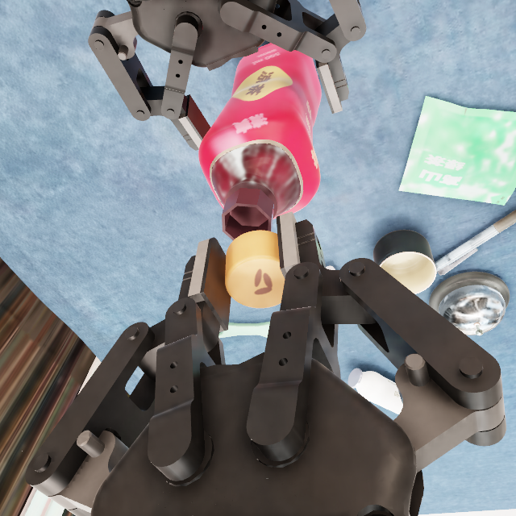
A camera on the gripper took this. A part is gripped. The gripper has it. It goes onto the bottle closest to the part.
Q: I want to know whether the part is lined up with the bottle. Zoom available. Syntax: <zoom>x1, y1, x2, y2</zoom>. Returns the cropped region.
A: <zoom>170, 160, 330, 320</zoom>
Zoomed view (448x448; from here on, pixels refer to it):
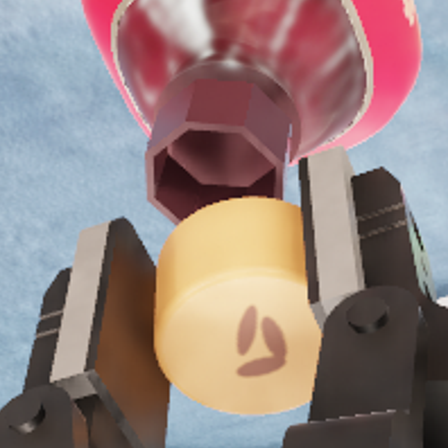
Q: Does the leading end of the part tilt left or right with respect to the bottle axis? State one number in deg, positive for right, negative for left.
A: -7.4
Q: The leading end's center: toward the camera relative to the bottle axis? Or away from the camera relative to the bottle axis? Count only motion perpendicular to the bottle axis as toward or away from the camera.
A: away
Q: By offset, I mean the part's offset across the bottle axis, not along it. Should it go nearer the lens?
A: Yes
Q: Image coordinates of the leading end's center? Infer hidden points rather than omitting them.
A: [252, 272]
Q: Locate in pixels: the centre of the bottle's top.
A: [214, 182]
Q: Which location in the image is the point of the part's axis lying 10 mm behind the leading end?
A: [253, 314]
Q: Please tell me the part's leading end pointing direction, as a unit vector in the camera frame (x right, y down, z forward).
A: [-0.02, -0.63, 0.77]
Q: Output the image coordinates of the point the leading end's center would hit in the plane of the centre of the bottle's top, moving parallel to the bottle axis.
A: [263, 208]
